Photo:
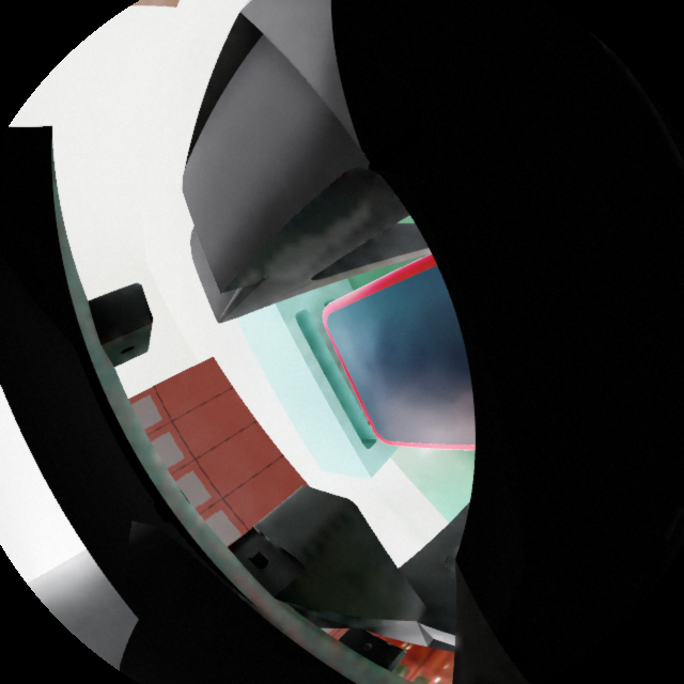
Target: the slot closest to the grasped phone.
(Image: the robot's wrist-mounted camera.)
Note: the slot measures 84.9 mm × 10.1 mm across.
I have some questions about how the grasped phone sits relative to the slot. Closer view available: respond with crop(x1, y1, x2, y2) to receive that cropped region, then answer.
crop(270, 260, 560, 550)
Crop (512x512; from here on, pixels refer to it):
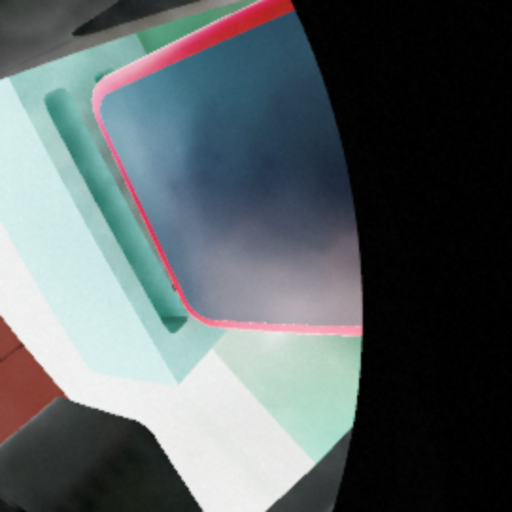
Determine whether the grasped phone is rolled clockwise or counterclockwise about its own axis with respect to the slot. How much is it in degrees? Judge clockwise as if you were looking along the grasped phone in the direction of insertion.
0 deg
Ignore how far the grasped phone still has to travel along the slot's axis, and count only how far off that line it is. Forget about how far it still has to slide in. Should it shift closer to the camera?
Yes
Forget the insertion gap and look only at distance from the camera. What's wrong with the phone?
Too far from the camera.
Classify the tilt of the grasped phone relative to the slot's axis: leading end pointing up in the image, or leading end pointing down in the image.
up
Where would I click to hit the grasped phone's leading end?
(147, 211)
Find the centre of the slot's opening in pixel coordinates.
(118, 215)
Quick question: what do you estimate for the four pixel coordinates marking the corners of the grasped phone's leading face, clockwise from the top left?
(86, 105), (104, 96), (200, 301), (186, 315)
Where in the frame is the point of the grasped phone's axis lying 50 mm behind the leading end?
(287, 190)
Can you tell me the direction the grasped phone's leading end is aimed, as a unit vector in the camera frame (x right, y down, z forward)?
[-0.62, 0.19, 0.76]
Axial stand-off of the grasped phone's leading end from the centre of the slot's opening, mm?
5.0 mm
